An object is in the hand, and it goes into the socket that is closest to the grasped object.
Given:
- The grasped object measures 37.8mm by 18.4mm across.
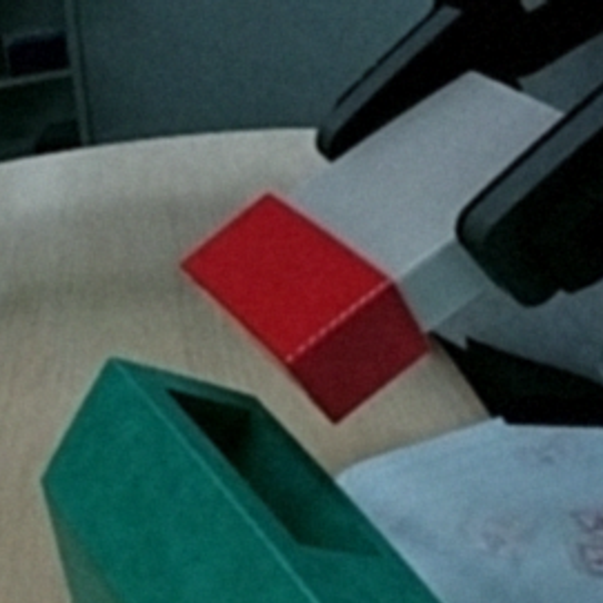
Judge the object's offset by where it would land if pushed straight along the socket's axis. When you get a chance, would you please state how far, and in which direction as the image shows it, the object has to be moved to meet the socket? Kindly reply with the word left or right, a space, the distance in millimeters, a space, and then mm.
right 15.0 mm

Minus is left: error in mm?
-15.0 mm

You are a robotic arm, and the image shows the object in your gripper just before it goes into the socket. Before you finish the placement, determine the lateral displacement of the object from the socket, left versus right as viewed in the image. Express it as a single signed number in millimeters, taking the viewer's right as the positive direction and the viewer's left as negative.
-15.0 mm

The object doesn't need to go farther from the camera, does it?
No, it doesn't.

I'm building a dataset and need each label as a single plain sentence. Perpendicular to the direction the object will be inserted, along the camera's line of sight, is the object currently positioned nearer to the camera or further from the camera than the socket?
It is positioned further from the camera.

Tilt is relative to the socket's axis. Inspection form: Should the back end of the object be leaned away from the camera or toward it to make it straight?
The back end should be leaned 15° toward the camera.

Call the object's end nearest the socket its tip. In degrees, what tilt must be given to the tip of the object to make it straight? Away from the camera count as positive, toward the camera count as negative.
+15°

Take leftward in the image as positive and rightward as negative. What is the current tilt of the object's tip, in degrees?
14°
